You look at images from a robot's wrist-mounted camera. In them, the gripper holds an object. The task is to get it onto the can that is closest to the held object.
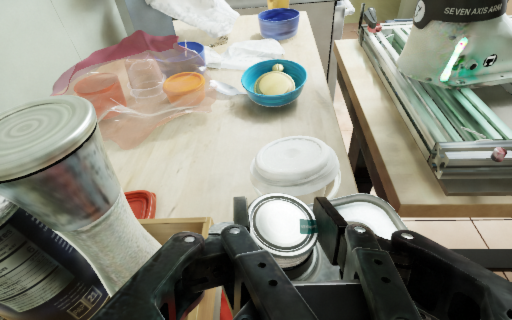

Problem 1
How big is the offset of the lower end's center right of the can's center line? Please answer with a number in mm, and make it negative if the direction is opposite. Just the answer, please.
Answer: -2.9

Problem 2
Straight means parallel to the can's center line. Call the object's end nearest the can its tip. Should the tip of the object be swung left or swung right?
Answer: It should be swung right.
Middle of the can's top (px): x=282, y=241
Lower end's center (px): x=277, y=233
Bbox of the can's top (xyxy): [251, 215, 314, 271]
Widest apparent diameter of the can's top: 62 px
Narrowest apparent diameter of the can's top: 55 px
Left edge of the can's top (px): x=251, y=241
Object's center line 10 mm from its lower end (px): x=281, y=224
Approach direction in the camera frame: [0.08, 0.73, 0.68]
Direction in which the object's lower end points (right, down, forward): [-0.14, 0.71, 0.69]
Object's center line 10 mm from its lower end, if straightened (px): x=277, y=224
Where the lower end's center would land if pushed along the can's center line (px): x=278, y=242
